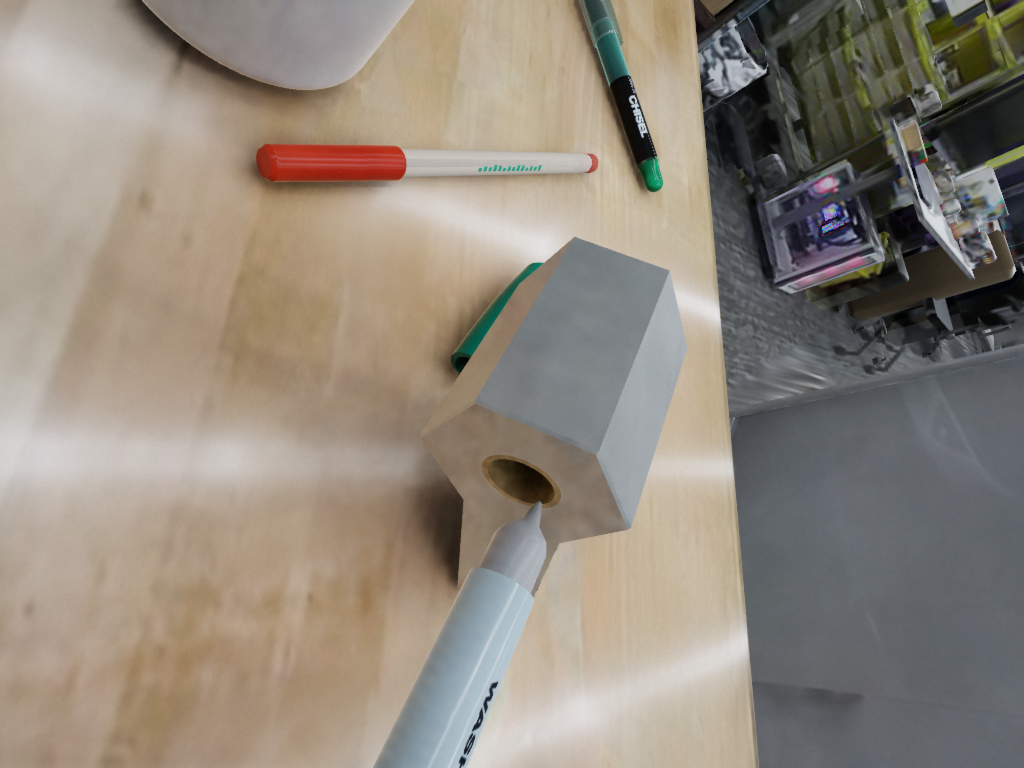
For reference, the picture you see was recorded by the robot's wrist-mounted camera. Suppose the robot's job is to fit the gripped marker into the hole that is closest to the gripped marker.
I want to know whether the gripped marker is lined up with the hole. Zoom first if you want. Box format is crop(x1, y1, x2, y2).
crop(430, 438, 760, 768)
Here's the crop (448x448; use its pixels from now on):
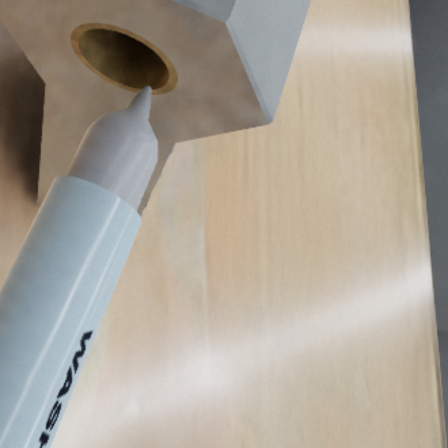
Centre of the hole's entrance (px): (123, 60)
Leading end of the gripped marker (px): (148, 87)
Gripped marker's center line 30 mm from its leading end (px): (31, 345)
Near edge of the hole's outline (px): (132, 37)
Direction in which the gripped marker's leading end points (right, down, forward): [0.41, -0.71, 0.57]
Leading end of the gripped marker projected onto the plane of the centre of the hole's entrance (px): (157, 67)
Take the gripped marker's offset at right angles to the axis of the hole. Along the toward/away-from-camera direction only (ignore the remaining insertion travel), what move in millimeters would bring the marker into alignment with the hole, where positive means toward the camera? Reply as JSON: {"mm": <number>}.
{"mm": -2.2}
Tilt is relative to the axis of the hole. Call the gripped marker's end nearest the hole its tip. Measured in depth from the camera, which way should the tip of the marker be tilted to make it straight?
Away from the camera
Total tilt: 2.0 degrees
